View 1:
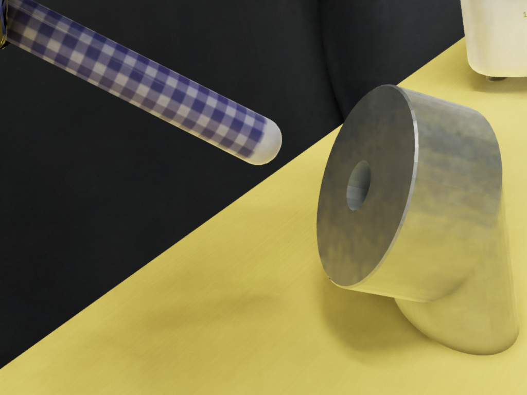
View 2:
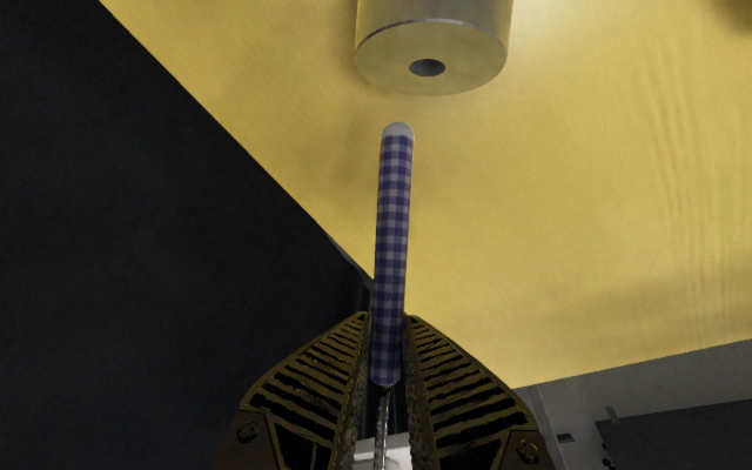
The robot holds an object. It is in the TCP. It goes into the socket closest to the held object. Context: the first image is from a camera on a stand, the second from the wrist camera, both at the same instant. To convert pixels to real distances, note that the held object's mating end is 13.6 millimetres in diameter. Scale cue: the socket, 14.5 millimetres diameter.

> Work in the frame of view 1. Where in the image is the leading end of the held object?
(277, 150)
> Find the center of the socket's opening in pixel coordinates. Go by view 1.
(358, 185)
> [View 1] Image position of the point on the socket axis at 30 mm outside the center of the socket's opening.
(258, 161)
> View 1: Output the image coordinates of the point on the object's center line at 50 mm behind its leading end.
(115, 66)
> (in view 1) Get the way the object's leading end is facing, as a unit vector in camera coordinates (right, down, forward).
[0.84, 0.41, 0.35]
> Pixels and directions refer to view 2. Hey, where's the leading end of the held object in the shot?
(397, 124)
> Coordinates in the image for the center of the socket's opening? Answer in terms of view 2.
(427, 68)
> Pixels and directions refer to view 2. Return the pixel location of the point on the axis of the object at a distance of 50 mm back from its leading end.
(390, 247)
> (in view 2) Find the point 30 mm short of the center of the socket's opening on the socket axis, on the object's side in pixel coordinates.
(420, 144)
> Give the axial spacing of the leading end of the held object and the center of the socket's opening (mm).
23.0 mm
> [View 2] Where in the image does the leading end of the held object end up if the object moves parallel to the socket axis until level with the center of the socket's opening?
(402, 64)
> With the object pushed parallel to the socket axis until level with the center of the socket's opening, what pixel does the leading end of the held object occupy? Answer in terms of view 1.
(349, 168)
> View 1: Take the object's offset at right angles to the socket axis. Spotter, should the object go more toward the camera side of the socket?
Yes
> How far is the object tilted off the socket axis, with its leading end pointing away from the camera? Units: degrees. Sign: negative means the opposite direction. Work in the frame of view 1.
4
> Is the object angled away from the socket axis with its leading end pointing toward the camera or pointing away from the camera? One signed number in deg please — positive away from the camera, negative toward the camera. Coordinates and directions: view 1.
4
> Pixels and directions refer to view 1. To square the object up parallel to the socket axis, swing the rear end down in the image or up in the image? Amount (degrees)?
Down, 13°
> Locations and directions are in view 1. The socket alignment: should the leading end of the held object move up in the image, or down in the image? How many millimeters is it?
Down, 4.2 mm
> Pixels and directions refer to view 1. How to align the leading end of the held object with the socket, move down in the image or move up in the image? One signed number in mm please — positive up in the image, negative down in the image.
-4.2
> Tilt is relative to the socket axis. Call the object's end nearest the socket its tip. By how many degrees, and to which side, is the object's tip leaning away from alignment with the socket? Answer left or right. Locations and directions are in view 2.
2 degrees, left
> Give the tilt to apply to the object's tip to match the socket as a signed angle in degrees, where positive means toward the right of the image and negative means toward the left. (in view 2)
+2°
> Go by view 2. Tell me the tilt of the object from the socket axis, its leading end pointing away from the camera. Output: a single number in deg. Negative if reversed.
14
